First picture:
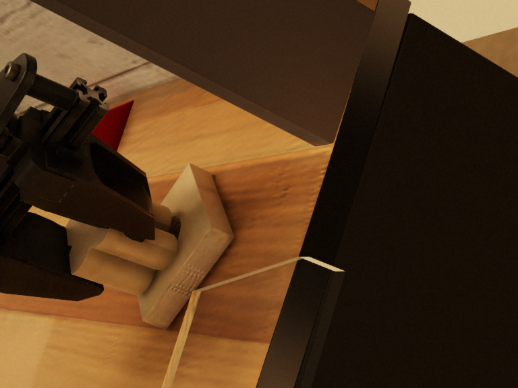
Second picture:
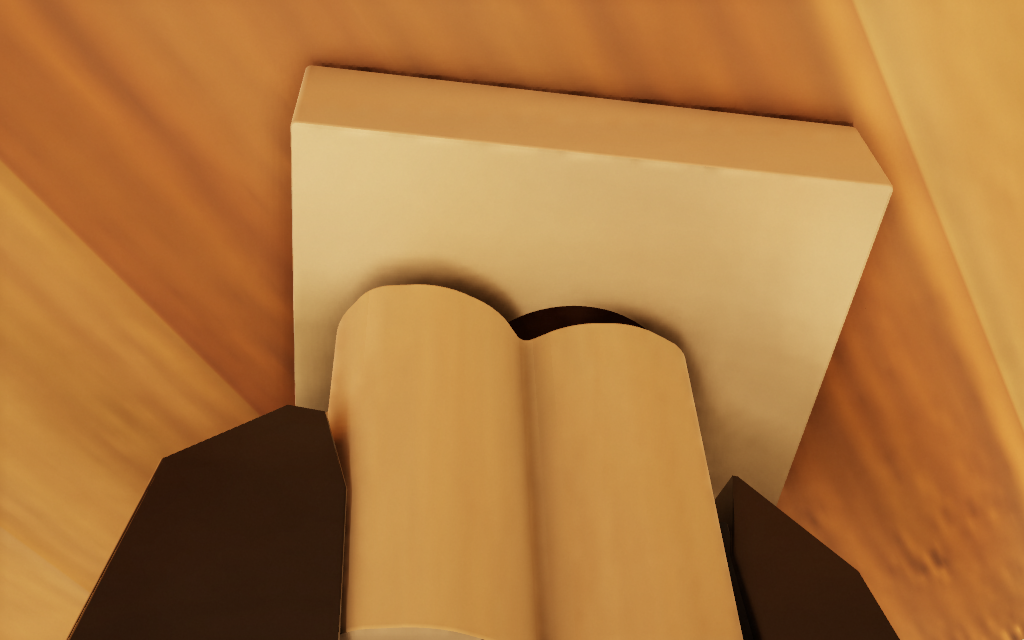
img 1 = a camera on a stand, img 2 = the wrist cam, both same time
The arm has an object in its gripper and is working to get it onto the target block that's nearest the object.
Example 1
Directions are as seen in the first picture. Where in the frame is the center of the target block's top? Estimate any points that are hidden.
x=166, y=239
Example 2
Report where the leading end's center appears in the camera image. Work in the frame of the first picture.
x=152, y=251
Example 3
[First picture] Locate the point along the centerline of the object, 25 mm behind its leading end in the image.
x=89, y=229
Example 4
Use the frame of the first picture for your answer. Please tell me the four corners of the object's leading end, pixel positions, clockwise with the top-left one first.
x=169, y=201, x=180, y=253, x=135, y=301, x=126, y=249
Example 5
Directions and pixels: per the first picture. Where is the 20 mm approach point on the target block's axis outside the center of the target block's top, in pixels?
x=115, y=217
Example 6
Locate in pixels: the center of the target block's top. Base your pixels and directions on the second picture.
x=562, y=391
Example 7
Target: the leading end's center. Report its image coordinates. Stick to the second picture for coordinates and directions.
x=489, y=412
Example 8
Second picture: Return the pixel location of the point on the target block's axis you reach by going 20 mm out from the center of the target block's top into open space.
x=585, y=592
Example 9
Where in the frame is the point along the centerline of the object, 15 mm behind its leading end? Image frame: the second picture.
x=494, y=579
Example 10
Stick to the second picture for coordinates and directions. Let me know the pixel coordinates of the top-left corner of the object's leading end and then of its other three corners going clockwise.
x=354, y=266, x=709, y=339, x=591, y=522, x=293, y=476
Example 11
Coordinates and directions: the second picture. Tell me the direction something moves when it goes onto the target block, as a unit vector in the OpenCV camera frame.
[-0.04, -0.61, 0.79]
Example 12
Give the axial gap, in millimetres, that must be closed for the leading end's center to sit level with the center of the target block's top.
2.2 mm
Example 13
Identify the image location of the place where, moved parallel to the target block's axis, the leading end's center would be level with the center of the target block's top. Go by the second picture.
x=488, y=393
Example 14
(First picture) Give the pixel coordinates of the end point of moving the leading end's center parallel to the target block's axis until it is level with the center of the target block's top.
x=157, y=253
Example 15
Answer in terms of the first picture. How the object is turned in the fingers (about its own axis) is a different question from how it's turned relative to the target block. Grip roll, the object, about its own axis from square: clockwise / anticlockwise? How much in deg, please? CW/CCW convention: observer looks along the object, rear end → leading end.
anticlockwise, 1°
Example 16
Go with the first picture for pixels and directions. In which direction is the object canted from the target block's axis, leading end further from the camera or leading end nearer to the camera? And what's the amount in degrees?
further, 7°
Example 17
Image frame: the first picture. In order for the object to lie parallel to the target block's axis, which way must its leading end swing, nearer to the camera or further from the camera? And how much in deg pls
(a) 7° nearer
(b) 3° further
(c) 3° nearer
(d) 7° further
a
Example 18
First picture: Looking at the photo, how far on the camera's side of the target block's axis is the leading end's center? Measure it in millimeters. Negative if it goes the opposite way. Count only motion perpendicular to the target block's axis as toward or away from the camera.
-2.1
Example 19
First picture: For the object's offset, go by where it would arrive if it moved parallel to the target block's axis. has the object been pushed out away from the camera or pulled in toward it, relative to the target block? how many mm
pushed out away from the camera, 2.1 mm
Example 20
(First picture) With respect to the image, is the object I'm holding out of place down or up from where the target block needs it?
down
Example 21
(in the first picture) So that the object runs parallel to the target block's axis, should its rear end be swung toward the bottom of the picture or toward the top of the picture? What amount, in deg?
up, 3°
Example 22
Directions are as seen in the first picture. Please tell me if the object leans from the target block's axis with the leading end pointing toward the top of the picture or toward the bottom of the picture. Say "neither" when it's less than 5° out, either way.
neither
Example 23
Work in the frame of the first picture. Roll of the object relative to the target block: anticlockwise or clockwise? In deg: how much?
clockwise, 11°
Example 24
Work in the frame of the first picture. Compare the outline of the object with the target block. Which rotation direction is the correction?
Counterclockwise
